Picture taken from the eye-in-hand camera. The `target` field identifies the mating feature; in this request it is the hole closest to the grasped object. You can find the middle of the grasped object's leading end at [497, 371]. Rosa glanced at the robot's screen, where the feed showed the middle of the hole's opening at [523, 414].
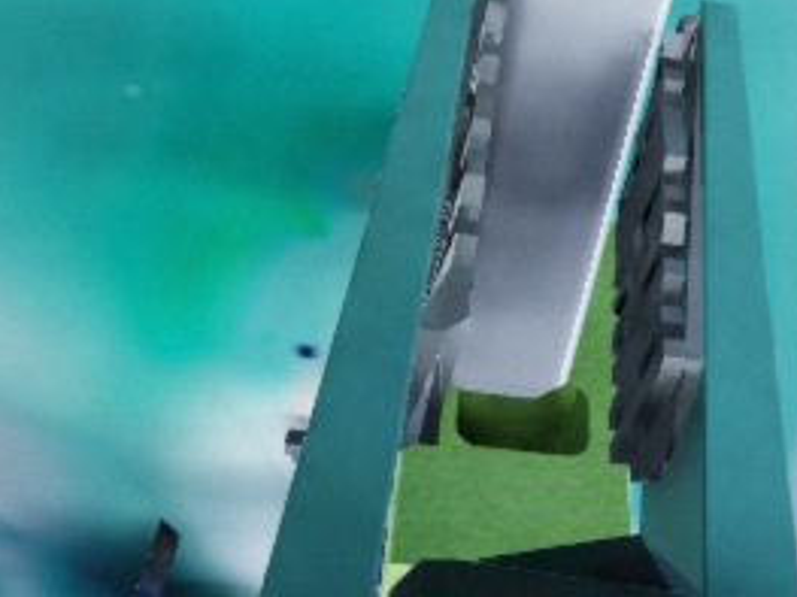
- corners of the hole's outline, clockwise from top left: [459, 371], [588, 386], [590, 459], [453, 443]
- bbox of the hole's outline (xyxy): [453, 371, 590, 459]
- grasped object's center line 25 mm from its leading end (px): [530, 229]
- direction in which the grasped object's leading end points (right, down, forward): [-0.18, 0.85, 0.50]
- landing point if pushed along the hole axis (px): [476, 469]
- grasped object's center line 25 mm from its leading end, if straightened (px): [524, 237]

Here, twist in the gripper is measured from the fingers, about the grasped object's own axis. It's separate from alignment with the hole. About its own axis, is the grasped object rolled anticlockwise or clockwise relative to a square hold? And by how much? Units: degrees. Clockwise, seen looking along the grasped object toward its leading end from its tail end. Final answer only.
2 deg anticlockwise

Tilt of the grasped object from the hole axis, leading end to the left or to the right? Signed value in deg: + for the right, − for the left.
-1

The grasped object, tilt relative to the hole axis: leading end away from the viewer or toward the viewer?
toward

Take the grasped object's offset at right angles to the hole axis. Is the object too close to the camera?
Yes.

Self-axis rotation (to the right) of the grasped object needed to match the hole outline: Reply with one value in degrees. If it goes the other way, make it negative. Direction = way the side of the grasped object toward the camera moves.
0
